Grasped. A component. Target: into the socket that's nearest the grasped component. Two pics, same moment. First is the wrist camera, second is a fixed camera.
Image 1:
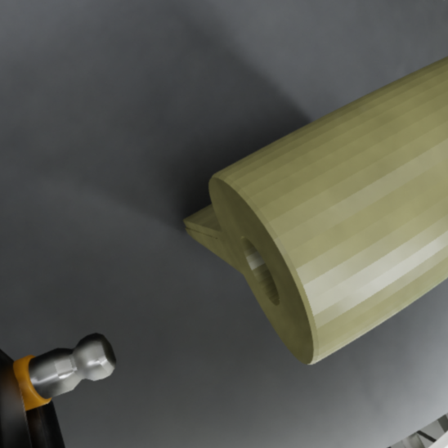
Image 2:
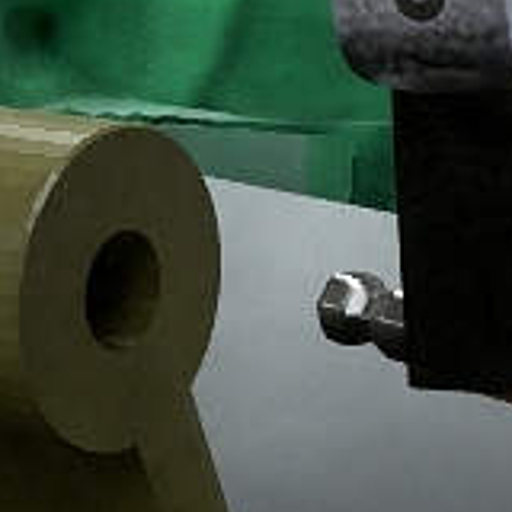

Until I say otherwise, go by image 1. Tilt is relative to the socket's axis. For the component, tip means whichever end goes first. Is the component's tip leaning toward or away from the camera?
It's leaning toward the camera.
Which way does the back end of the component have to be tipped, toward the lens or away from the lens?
Toward the lens
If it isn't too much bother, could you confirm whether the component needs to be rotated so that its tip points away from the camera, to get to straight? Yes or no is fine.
Yes
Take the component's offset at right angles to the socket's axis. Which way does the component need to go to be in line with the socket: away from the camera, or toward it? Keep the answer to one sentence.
It needs to go away from the camera.
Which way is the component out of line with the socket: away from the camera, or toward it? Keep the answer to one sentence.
It is out of line toward the camera.
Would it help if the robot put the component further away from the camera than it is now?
Yes
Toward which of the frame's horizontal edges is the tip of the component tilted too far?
Toward the bottom edge
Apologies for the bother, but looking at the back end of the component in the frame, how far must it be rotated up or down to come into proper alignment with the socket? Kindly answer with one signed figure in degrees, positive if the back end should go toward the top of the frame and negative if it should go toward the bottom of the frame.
-5°
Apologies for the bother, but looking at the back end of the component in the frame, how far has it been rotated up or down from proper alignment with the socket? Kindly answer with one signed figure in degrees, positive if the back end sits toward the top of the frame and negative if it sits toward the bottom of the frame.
+5°
